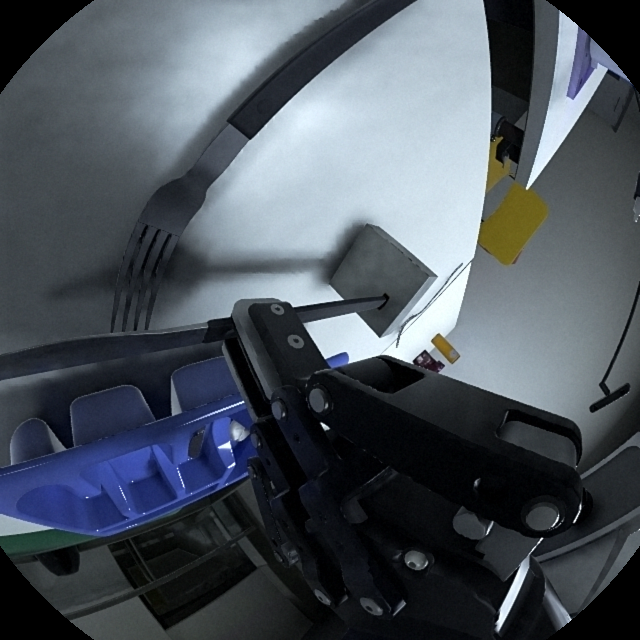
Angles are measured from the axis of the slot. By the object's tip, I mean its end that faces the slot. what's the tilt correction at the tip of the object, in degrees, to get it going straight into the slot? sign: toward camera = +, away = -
-4.3°
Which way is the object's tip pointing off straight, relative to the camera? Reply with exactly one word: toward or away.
toward
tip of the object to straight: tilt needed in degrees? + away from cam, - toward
+4.3°
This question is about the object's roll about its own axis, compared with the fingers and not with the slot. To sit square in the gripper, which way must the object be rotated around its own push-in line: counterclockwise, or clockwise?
It must be rotated counterclockwise, by 13.3 degrees.
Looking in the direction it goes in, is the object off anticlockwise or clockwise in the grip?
clockwise
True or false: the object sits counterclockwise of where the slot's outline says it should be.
False.
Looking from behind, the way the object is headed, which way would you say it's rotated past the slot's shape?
Clockwise.
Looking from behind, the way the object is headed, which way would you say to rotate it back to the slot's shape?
Counterclockwise.
